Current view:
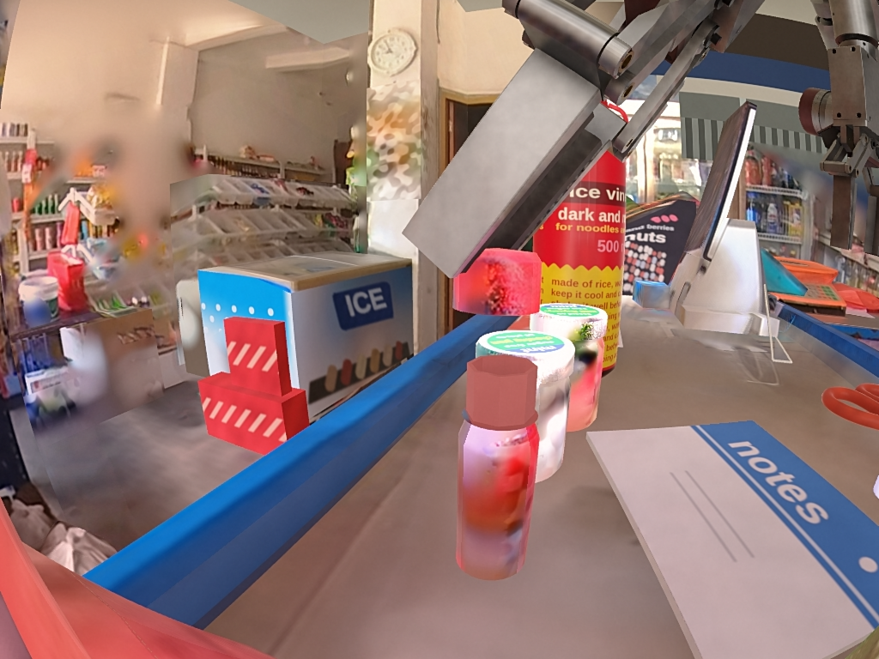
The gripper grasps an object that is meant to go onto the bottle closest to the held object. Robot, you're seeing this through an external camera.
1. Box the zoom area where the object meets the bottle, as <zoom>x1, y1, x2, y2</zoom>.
<zoom>410, 210, 600, 400</zoom>
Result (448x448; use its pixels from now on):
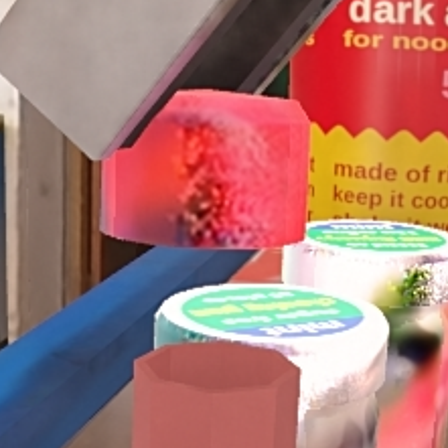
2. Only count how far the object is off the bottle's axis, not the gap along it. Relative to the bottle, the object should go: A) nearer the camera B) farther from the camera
A
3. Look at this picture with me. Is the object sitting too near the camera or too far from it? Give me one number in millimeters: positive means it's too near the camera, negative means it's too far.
-4 mm
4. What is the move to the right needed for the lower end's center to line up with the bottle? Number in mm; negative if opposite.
3
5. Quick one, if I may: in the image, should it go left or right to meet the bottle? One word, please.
right
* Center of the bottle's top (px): (217, 364)
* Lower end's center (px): (202, 235)
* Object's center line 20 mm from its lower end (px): (207, 92)
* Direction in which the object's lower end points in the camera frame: [-0.02, 0.98, 0.18]
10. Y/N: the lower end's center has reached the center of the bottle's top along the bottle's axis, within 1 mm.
No
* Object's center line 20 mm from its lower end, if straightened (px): (204, 92)
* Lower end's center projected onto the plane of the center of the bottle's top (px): (199, 355)
